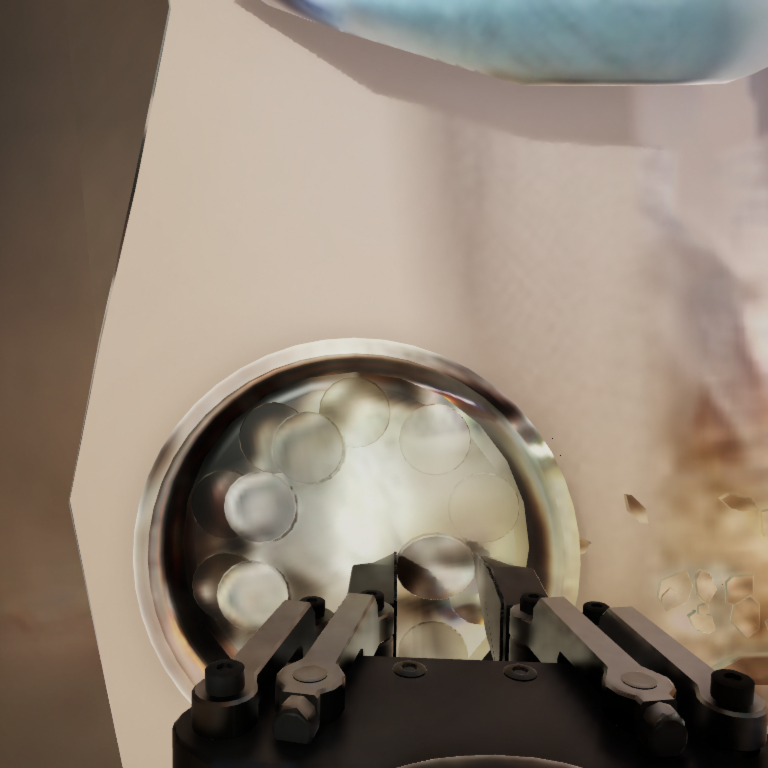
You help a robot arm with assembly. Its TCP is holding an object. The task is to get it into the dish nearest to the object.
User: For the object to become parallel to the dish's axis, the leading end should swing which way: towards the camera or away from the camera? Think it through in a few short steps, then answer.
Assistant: Leading end at x=435, y=564
10 mm back along its center line: x=436, y=586
If it were straight, that would be at x=436, y=575
The difference has a component of 11.6 px away from the camera
At about 3.3 px/mm, that's 11.6 / 3.3 = 3.5 mm
Its back end leans asin(3.5 / 10) = 20° that way, so its leading end points towards the camera
Answer: away

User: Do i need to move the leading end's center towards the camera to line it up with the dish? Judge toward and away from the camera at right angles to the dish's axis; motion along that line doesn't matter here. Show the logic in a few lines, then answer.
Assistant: Leading end at x=435, y=564, dish at x=354, y=562
Gap along the axis ≈ 14.7 mm
Pushed straight in, it lands at x=433, y=551
Its miss has a component of 16.3 px towards the camera
Scale that way ≈ 2.97 px/mm
Offset = 16.3 / 2.97 = 5.5 mm
Answer: no

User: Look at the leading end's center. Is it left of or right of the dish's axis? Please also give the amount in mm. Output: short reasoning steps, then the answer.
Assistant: Leading end at x=435, y=564, dish at x=354, y=562
Gap along the axis ≈ 14.7 mm
Pushed straight in, it lands at x=433, y=551
Its miss has a component of 78.0 px right
Scale that way ≈ 3.02 px/mm
Offset = 78.0 / 3.02 = 25.8 mm
Answer: right, 25.8 mm

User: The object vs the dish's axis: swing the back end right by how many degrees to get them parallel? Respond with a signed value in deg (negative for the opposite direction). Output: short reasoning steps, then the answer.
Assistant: Leading end at x=435, y=564
10 mm back along its center line: x=436, y=586
If it were straight, that would be at x=436, y=575
The difference has a component of 1.0 px right
At about 3.37 px/mm, that's 1.0 / 3.37 = 0.3 mm
Its back end leans asin(0.3 / 10) = 2° that way, so its leading end points left
Answer: -2
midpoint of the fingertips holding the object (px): x=435, y=560
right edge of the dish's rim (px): x=564, y=575
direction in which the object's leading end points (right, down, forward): [0.02, -0.41, 0.91]
